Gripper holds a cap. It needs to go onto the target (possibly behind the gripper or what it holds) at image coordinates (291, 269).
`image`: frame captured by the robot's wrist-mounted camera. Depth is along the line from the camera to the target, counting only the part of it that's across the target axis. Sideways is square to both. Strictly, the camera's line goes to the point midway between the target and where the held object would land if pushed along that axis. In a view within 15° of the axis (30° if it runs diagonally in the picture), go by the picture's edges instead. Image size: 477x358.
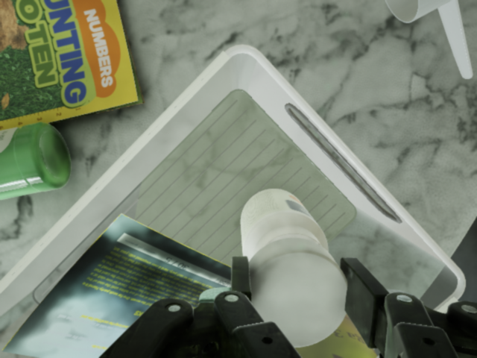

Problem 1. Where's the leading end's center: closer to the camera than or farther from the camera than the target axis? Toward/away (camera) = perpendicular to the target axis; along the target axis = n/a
Closer
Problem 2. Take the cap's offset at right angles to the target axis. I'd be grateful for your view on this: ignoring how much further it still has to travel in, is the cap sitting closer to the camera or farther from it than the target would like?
closer
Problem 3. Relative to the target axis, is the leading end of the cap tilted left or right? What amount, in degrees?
0 degrees
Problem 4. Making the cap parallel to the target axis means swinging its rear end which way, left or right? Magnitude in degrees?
0 degrees
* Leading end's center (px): (290, 283)
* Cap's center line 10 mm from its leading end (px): (294, 294)
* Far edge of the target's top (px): (304, 302)
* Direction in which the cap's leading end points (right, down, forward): [-0.03, -0.19, 0.98]
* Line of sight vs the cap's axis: 29 degrees
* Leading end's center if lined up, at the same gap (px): (299, 288)
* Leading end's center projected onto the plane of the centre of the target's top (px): (284, 265)
